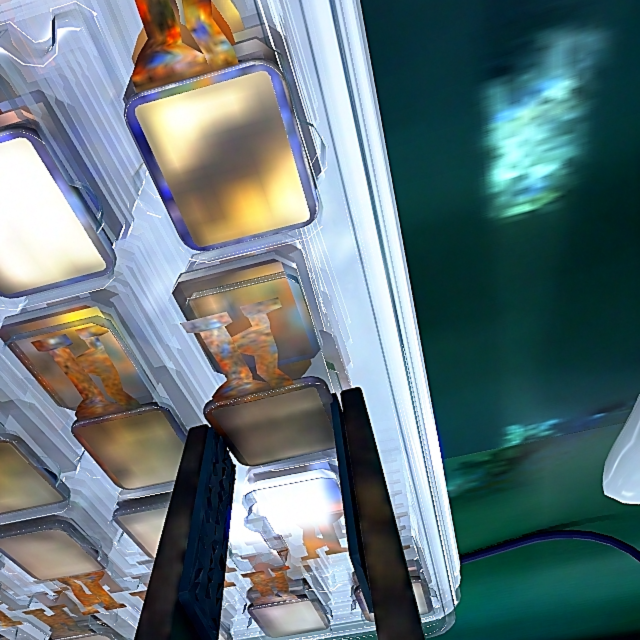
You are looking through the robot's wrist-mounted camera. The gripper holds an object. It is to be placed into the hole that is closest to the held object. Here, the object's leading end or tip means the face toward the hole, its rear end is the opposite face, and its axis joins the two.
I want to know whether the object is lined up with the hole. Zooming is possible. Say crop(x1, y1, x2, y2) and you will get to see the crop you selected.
crop(110, 210, 500, 600)
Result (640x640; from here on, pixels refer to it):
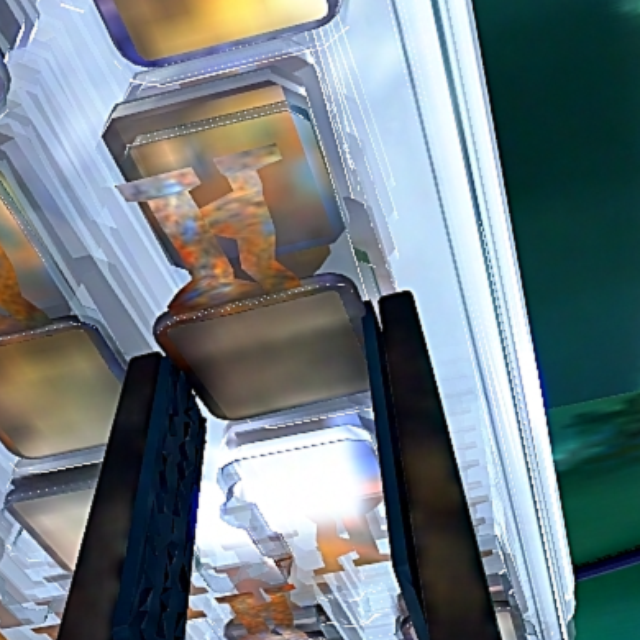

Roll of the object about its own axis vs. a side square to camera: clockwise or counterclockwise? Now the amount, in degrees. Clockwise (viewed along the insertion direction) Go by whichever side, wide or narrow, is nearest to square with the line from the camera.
12.7° counterclockwise

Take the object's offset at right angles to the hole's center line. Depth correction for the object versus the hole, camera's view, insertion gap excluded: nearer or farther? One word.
nearer

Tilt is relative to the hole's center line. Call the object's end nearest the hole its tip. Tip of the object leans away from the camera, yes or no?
No

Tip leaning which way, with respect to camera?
Toward the camera.
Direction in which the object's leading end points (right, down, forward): [-0.13, -0.74, 0.66]

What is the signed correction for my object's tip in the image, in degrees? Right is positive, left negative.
4.7°
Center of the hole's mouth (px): [276, 292]
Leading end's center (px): [277, 347]
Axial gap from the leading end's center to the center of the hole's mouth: 8.5 mm
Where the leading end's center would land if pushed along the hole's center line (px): [277, 311]
